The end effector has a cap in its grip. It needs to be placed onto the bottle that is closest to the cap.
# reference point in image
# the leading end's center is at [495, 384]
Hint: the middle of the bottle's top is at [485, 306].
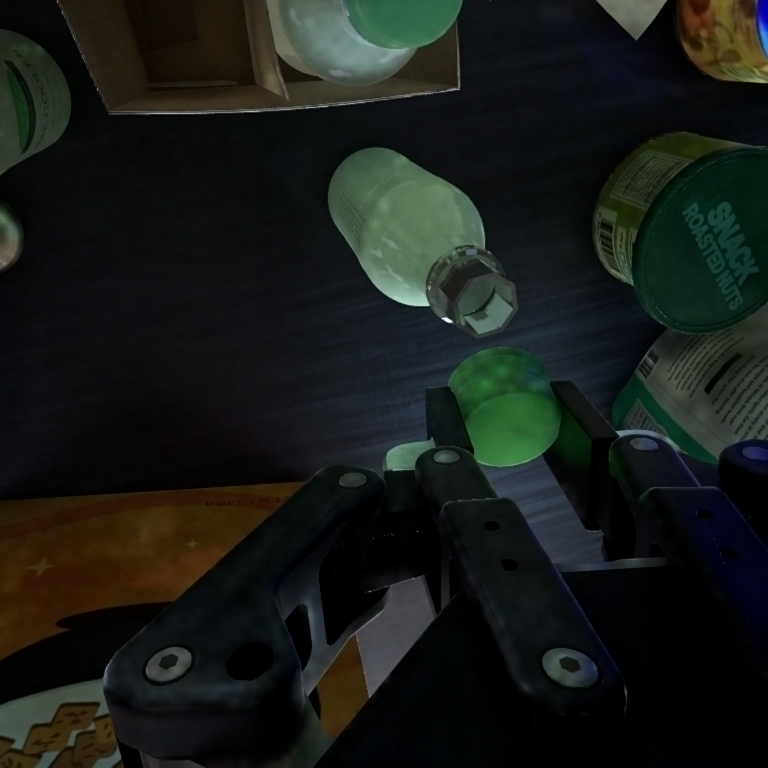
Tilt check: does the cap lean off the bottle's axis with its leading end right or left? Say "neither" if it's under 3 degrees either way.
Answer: Right
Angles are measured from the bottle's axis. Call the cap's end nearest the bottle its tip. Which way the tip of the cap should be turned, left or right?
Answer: It should be turned to the left.
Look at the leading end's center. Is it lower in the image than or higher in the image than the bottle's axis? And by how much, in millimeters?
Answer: 10 mm lower
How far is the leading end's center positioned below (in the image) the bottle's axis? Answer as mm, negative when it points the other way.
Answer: 10
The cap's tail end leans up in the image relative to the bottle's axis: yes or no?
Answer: No
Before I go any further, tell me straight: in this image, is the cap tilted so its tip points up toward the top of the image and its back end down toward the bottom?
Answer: Yes
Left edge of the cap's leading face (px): [446, 384]
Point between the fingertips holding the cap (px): [497, 416]
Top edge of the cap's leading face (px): [501, 343]
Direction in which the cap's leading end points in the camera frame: [-0.07, -0.62, 0.78]
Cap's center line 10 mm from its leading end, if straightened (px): [509, 402]
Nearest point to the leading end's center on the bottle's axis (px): [526, 345]
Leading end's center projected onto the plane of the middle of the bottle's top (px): [459, 340]
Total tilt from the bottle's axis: 14 degrees
